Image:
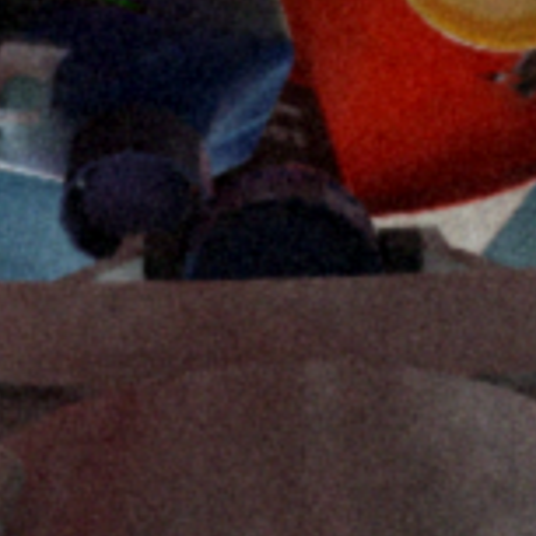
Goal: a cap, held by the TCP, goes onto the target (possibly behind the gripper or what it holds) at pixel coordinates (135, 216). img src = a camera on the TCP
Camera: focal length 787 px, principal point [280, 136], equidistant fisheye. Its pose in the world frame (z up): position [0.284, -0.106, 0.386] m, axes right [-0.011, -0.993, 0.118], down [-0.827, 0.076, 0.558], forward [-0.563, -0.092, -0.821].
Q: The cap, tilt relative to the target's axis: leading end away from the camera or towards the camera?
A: away
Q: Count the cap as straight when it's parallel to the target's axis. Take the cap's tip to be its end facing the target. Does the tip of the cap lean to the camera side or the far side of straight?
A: It leans to the far side, by 25.0°.
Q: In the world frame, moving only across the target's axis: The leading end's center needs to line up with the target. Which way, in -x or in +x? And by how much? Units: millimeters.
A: +x, 0.4 mm
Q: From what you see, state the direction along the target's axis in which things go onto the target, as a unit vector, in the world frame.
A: [0.00, 0.00, -1.00]
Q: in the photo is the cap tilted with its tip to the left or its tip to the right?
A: right
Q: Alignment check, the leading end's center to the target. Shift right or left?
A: left
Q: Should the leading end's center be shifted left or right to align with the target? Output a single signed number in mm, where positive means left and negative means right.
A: 37.4
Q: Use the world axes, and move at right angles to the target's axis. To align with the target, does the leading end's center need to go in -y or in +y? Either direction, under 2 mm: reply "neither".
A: +y
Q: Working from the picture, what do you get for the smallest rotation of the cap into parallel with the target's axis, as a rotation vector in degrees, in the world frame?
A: [6, -25, 0]
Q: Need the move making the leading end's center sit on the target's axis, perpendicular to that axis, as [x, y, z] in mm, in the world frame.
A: [0.4, 37.4, 0.0]
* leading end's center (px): [283, 261]
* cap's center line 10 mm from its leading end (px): [283, 274]
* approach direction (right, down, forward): [-0.12, -0.56, 0.82]
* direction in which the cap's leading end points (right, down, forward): [-0.01, -0.16, 0.99]
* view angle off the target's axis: 39.7 deg
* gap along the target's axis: 21.8 mm
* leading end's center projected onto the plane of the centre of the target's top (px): [273, 206]
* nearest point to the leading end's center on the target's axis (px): [133, 271]
